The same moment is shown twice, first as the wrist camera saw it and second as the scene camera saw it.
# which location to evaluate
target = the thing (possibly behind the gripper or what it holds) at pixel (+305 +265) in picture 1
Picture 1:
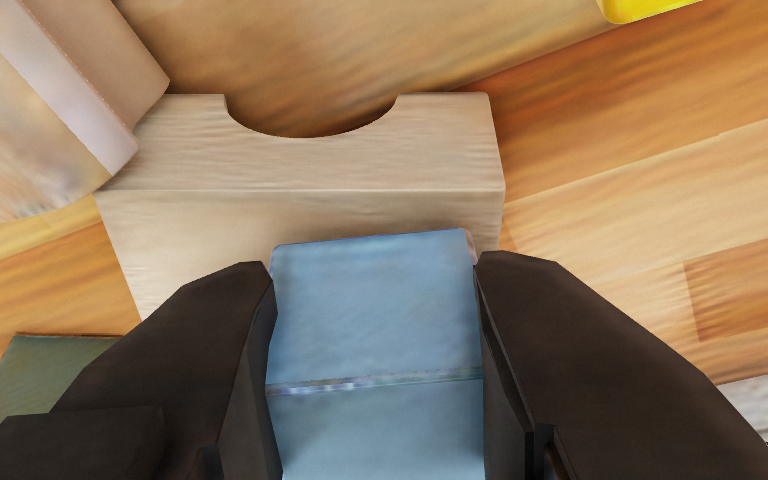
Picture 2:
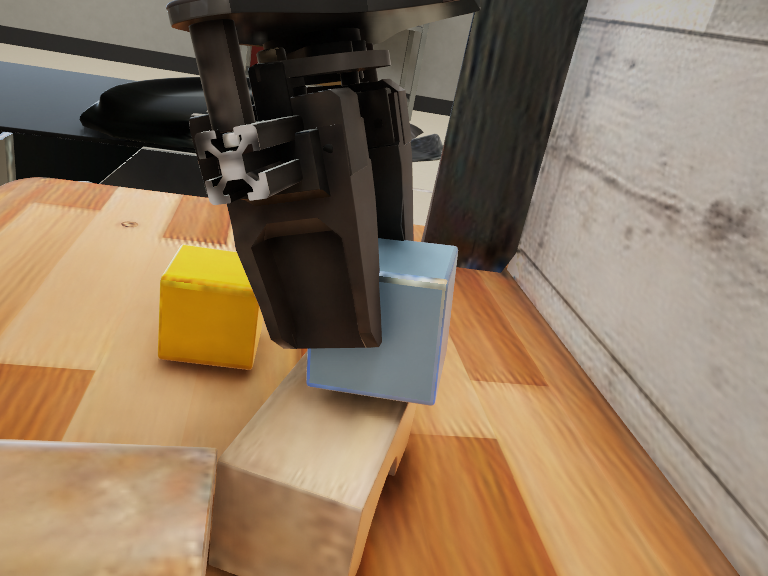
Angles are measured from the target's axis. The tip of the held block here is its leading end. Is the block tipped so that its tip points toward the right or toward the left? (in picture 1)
Its tip points toward the left.
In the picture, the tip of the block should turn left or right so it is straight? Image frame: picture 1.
right
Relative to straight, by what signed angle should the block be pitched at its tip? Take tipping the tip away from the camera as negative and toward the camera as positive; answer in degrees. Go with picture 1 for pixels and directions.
+7°
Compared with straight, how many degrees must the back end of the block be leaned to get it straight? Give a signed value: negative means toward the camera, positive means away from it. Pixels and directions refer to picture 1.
+7°
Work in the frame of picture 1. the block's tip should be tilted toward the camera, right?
yes
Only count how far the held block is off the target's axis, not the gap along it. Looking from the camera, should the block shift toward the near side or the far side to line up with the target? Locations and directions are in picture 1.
Near side
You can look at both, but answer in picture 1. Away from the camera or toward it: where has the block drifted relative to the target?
Away from it
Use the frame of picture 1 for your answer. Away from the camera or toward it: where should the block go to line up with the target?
Toward it
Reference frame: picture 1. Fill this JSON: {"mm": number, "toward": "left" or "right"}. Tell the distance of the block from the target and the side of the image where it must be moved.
{"mm": 12.4, "toward": "left"}
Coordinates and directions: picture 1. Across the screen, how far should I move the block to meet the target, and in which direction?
12.4 mm to the left
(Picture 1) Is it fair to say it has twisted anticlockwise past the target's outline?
Yes
